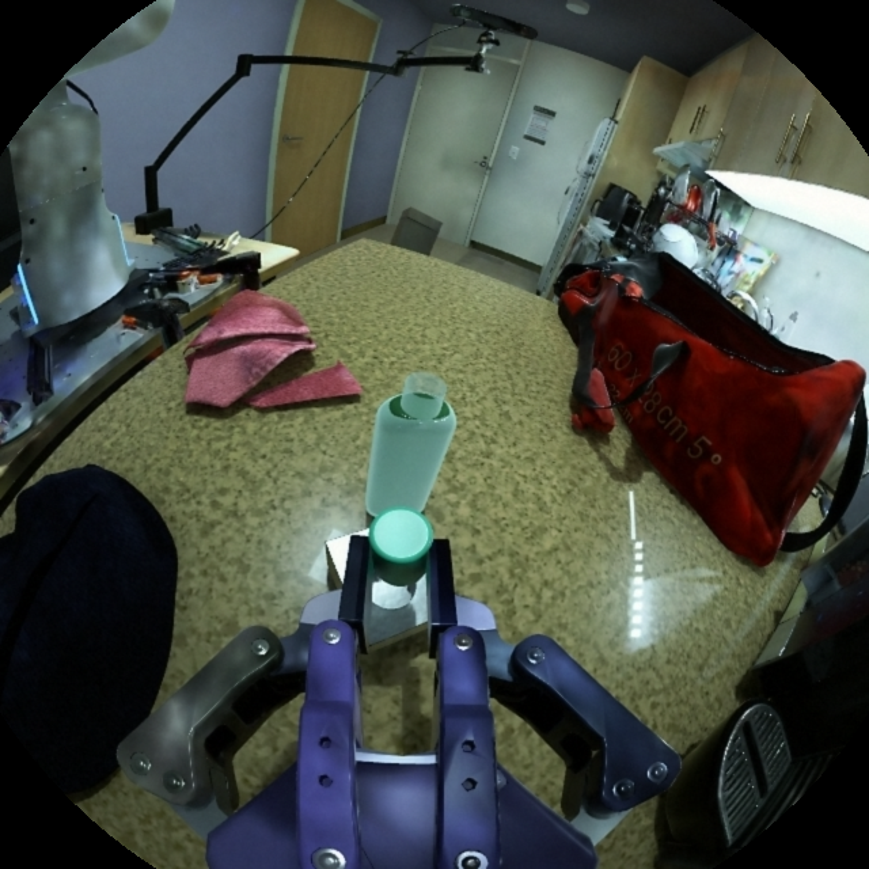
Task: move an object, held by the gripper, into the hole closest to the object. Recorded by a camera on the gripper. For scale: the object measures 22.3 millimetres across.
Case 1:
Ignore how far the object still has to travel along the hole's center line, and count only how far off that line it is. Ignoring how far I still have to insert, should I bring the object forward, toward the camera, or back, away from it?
I should bring it back.
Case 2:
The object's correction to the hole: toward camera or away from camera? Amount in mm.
Away from camera, 1.5 mm.
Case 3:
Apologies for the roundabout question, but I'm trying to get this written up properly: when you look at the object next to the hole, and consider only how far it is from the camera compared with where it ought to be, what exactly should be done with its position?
Move it farther from the camera
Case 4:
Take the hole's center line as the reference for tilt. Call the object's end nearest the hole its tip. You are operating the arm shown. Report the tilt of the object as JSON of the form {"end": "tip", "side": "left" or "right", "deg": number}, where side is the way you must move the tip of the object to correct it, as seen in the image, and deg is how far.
{"end": "tip", "side": "left", "deg": 8}
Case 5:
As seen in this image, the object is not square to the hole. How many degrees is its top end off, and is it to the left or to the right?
8 degrees, to the left
